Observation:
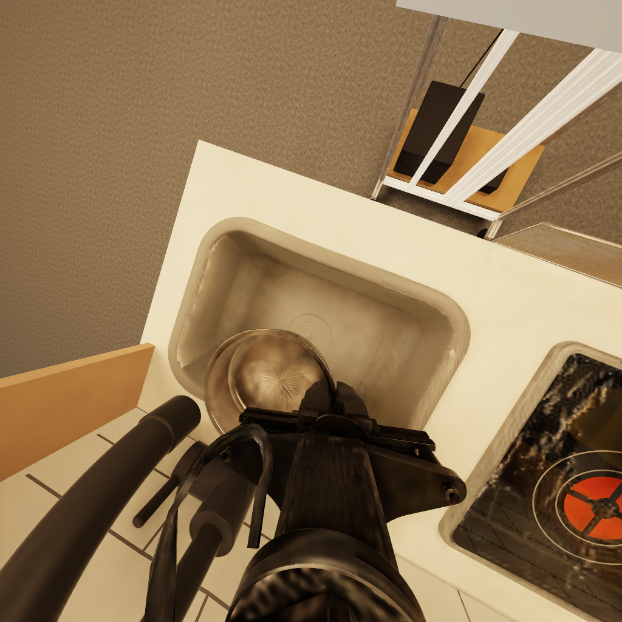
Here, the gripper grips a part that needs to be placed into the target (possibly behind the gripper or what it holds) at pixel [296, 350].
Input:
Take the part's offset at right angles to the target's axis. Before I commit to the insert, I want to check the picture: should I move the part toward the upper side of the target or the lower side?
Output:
Move it toward the upper side in the picture.
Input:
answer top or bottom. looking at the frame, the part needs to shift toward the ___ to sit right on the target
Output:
top
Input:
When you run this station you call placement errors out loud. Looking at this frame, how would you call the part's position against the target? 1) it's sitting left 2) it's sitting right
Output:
1
